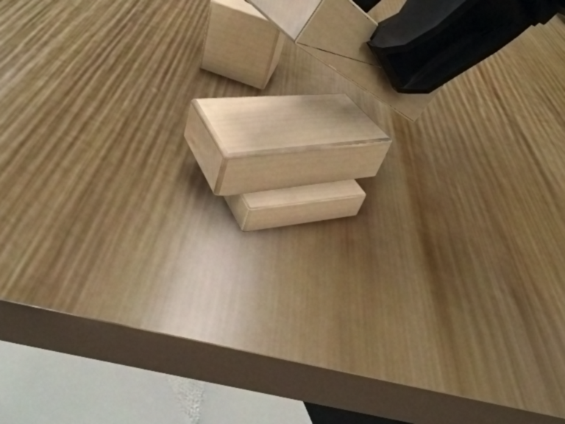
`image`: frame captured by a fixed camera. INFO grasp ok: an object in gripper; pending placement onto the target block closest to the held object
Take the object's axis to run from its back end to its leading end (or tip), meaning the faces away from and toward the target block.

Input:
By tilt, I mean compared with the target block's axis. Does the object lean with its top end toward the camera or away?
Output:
away
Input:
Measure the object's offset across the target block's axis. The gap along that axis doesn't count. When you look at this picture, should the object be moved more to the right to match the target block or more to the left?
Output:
left
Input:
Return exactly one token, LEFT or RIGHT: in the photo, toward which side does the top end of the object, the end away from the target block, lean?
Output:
RIGHT
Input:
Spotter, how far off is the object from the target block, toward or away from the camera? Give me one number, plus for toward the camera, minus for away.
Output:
-1.8 mm
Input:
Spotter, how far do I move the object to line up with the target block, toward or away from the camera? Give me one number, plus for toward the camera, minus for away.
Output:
+1.8 mm
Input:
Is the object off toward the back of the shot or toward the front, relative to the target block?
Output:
Toward the back
